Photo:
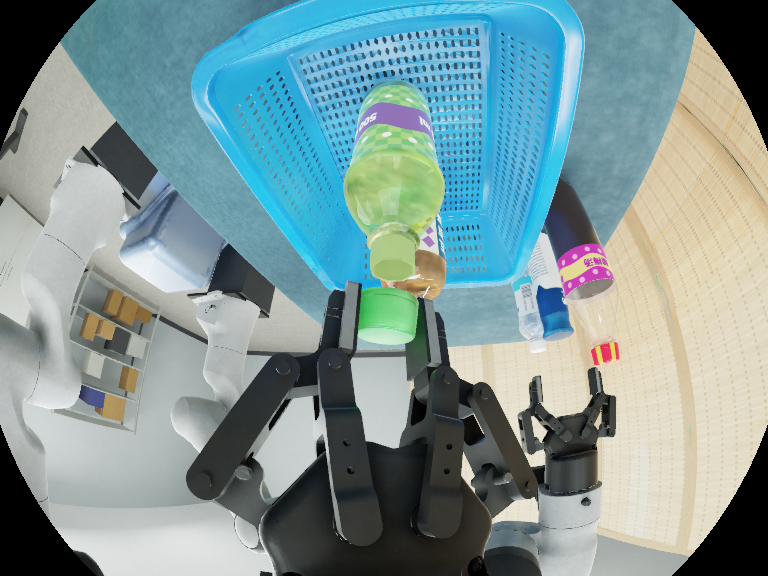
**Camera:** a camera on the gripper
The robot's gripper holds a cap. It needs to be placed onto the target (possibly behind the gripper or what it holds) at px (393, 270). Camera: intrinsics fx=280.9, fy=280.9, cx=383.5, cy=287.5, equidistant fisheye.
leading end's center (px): [387, 300]
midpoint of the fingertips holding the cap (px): [384, 310]
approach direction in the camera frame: [0.04, -0.88, 0.46]
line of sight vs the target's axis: 59 deg
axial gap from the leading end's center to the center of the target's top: 1.86 cm
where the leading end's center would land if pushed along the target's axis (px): [388, 268]
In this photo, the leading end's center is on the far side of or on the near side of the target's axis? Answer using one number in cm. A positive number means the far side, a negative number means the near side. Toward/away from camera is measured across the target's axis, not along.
-0.23
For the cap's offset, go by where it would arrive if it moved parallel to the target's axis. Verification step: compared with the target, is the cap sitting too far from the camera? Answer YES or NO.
NO
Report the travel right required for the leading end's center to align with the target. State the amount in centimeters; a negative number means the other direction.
0.26
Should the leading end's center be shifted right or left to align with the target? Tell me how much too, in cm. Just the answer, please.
0.26 cm right
